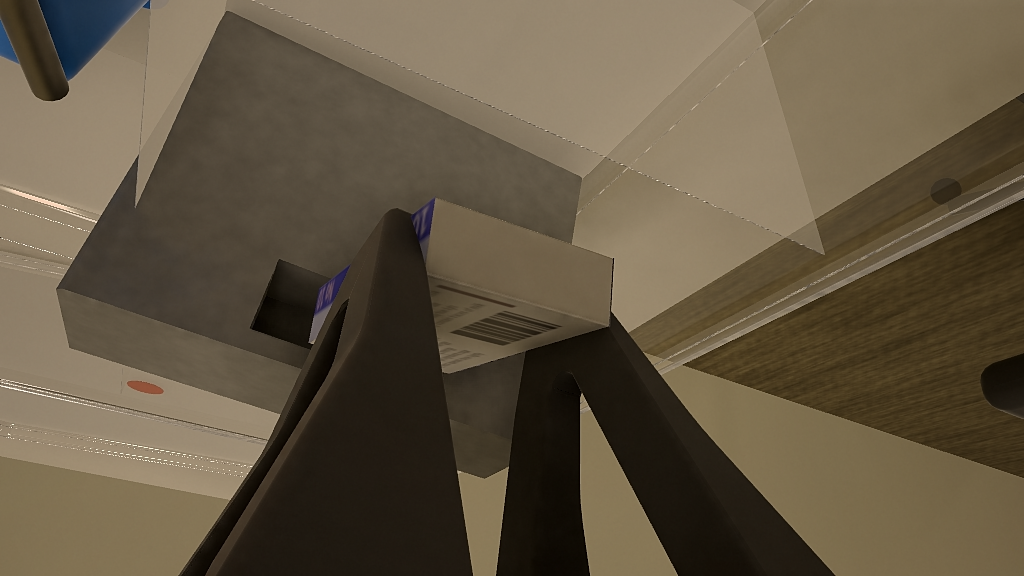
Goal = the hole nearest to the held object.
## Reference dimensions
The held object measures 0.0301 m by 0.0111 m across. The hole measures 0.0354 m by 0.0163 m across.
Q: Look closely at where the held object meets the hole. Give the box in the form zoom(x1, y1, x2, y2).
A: zoom(140, 110, 590, 560)
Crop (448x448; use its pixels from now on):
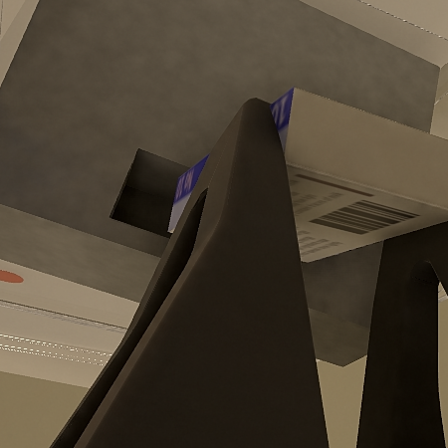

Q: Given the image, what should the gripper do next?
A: Tilt the held object's rear end 6.3° to the left and 10.1° toward the top of the picture, pivoting on its leading end. Twist it 9.9° clockwise, as seen from its rear end. Shift the held object 7 mm to the left and 2 mm toward the top of the picture. Then guide it straight in.

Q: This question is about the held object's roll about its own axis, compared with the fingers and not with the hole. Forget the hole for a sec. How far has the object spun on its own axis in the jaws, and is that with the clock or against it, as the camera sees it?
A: 4.2 degrees against the clock

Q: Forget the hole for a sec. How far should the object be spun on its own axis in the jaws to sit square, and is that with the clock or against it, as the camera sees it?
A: 4.2 degrees with the clock

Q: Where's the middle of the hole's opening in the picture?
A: (209,212)

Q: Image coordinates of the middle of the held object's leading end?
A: (246,222)

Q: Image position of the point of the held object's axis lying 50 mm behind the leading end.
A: (374,160)

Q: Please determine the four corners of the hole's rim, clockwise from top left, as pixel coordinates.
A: (138,148), (298,208), (280,276), (108,217)

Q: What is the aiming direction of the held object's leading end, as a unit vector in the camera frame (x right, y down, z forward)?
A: [-0.52, 0.23, 0.82]

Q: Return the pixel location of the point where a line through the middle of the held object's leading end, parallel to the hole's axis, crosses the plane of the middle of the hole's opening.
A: (241,228)
